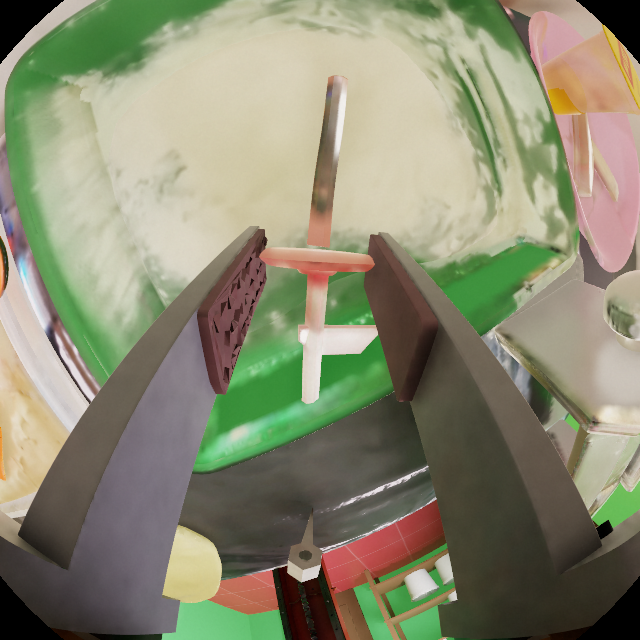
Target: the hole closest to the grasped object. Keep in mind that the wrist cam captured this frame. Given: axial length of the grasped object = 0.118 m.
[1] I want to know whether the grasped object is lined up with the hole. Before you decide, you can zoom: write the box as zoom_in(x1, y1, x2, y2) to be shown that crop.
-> zoom_in(110, 240, 460, 590)
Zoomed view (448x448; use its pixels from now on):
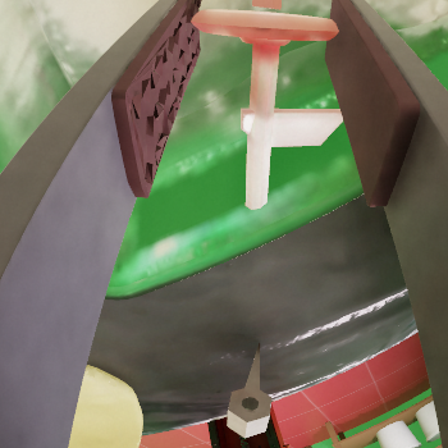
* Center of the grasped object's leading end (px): [256, 205]
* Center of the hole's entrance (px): [250, 403]
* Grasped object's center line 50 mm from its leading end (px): [268, 36]
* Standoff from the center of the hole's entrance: 0.1176 m
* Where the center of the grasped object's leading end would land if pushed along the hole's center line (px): [239, 394]
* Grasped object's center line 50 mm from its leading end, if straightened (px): [271, 36]
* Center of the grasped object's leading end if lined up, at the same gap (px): [275, 215]
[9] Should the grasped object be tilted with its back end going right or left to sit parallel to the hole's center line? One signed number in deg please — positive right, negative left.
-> 1
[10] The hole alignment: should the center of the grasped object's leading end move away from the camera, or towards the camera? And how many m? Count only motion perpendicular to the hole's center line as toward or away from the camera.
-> Towards, 0.0047 m
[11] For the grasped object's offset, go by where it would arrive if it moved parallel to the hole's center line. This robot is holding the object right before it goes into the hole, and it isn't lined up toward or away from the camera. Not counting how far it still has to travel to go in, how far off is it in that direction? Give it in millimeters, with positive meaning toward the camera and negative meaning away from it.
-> -4.7 mm
